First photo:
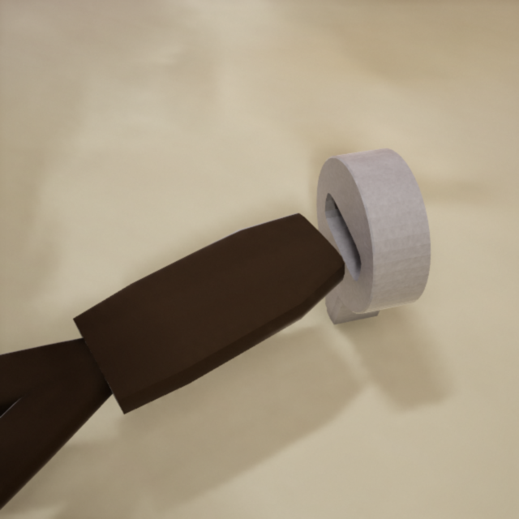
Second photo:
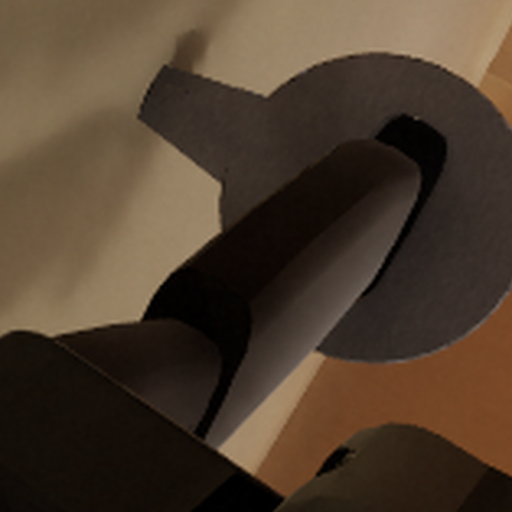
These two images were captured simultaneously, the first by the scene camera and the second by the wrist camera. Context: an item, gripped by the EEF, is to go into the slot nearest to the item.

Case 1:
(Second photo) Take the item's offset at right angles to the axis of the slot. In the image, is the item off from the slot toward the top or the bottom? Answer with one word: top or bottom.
bottom

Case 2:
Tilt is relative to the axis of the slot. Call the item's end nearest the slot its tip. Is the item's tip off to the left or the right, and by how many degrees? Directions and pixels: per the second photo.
The right, 13°

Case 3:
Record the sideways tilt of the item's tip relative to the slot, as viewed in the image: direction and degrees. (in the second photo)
Right, 13°

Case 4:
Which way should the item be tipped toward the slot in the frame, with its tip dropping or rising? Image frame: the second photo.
dropping

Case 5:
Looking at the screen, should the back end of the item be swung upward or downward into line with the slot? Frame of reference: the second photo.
upward

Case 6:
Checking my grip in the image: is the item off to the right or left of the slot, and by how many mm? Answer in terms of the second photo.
Left, 1 mm
